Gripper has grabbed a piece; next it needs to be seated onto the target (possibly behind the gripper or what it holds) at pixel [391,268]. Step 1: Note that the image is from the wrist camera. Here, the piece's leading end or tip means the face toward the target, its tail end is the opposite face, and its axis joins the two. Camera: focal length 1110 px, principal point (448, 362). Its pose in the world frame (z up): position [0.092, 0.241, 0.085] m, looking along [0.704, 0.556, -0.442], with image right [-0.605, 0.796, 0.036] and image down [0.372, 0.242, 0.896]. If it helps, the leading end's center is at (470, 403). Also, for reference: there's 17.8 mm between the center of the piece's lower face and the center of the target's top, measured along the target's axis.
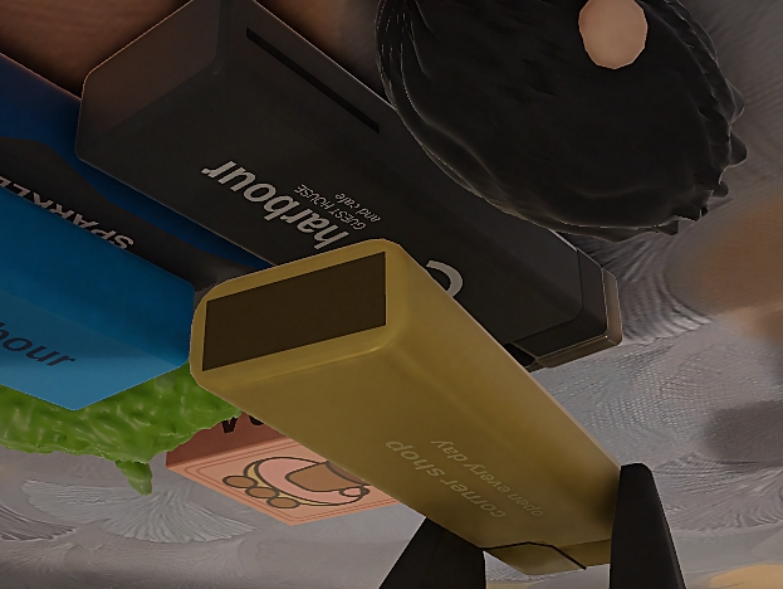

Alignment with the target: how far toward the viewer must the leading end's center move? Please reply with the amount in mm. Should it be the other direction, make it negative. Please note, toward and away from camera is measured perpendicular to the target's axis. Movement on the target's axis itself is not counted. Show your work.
Leading end at (470, 403), target at (391, 268)
Gap along the axis ≈ 17.8 mm
Pushed straight on, it lands at (464, 277)
Its miss has a component of 12.0 px away from the viewer
Scale that way ≈ 4.01 px/mm
Offset = 12.0 / 4.01 = 3.0 mm
Answer: 3.0
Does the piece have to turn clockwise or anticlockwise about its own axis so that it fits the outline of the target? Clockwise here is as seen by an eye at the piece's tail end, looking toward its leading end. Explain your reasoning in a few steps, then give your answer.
Across its leading end, its midline runs from (393, 419) to (552, 385)
Matched to the target, that would run from (403, 425) to (544, 379)
So it's rolled about 12° clockwise
Answer: Anticlockwise
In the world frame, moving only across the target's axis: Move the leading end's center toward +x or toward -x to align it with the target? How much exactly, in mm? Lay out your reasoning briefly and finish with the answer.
Move to the right ≈ -9.4 mm, along [-0.61, 0.80, 0.00]
Move away from the viewer ≈ -3.0 mm, along [0.80, 0.61, 0.00]
x: -9.4 × -0.61 + -3.0 × 0.8 = 3.3 mm
Answer: +x, 3.3 mm
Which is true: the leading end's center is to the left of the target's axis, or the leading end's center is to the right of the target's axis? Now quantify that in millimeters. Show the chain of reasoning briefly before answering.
Leading end at (470, 403), target at (391, 268)
Gap along the axis ≈ 17.8 mm
Pushed straight on, it lands at (464, 277)
Its miss has a component of 73.2 px to the right
Scale that way ≈ 7.79 px/mm
Offset = 73.2 / 7.79 = 9.4 mm
Answer: Right, 9.4 mm
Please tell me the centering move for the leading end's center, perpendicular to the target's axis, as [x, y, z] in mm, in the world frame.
[3.3, -9.3, 0.0]
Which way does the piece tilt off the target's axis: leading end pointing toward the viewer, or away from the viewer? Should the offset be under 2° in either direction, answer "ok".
ok
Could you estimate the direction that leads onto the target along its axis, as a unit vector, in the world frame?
[0.00, 0.00, -1.00]
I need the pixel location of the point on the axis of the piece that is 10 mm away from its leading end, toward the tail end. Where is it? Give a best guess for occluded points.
(474, 480)
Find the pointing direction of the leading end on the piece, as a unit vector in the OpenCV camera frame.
[-0.03, -0.90, 0.42]
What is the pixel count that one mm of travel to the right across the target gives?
7.9
